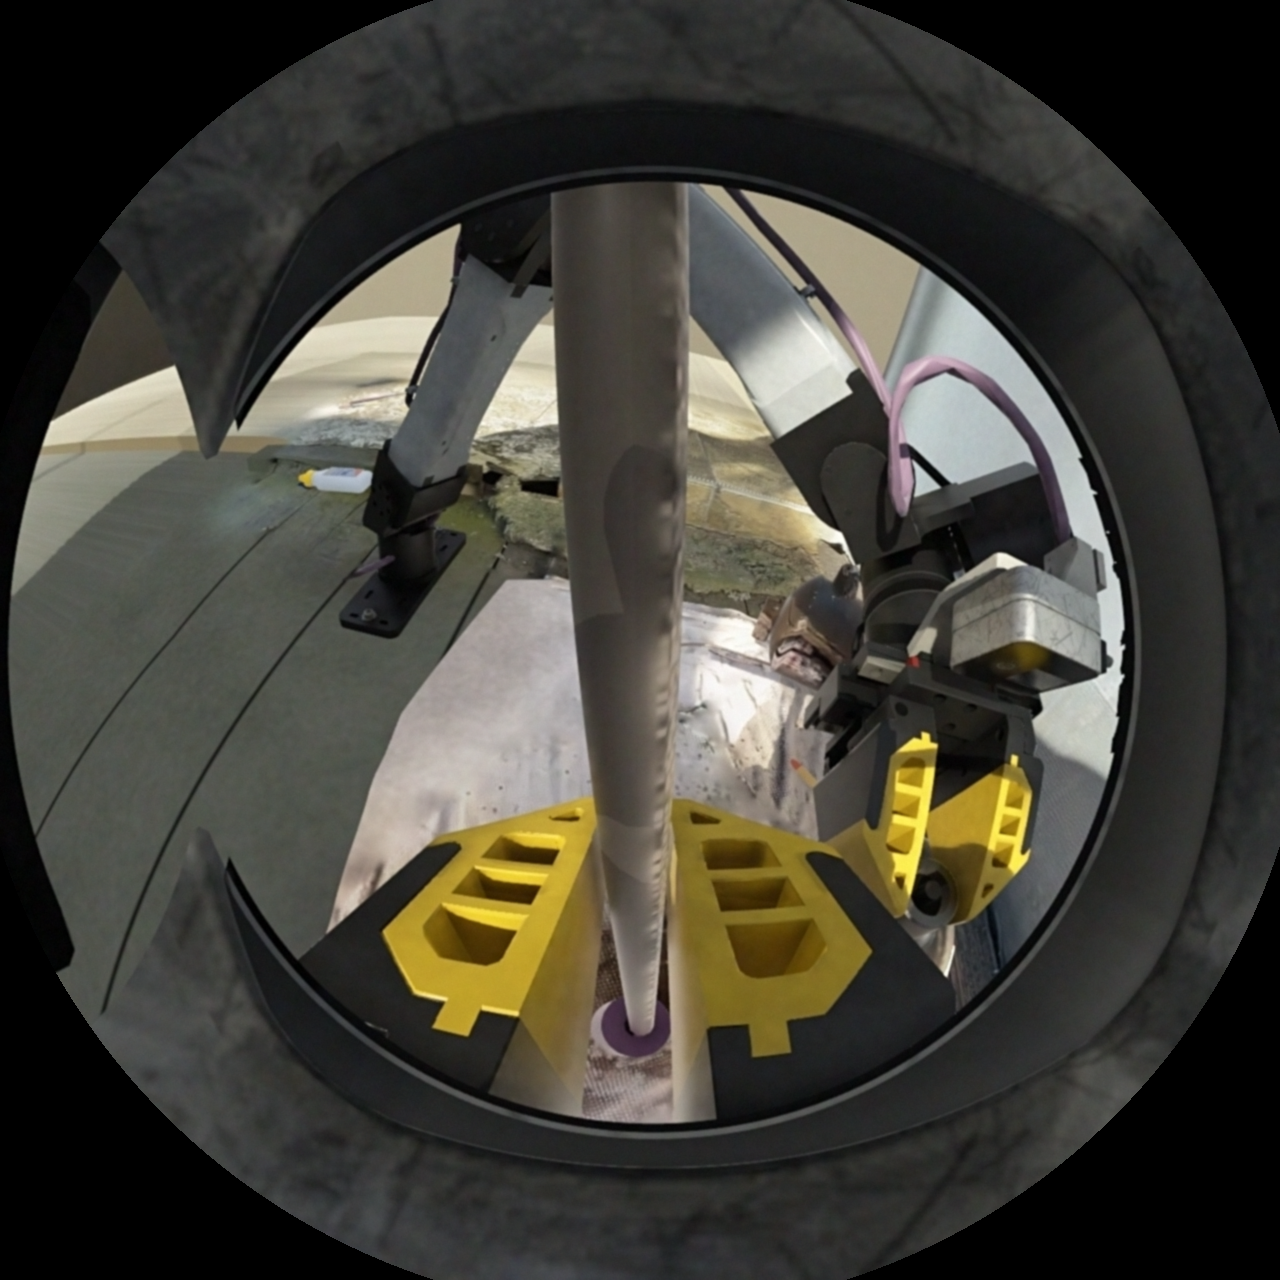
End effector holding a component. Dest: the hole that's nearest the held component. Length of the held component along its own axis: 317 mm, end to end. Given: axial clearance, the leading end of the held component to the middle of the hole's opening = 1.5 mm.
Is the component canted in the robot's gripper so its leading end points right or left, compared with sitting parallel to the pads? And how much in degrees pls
1° left
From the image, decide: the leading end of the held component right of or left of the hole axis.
right
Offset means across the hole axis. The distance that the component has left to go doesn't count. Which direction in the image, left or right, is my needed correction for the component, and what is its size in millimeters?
Left, 1.8 mm
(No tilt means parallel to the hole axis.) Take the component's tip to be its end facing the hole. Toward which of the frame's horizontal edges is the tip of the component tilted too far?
Toward the bottom edge
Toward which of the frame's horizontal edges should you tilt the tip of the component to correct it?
Toward the top edge
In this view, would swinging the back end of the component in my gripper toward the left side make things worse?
Yes
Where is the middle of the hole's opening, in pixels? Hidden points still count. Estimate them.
(636, 1025)
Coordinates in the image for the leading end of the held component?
(641, 1025)
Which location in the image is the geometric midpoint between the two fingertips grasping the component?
(637, 817)
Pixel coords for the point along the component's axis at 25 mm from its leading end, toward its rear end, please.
(641, 1017)
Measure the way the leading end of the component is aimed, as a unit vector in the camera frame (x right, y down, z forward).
[0.00, 0.84, 0.54]
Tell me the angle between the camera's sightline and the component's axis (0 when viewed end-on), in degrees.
9
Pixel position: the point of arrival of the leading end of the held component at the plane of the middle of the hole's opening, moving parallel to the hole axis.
(640, 1025)
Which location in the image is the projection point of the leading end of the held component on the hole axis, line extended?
(637, 1025)
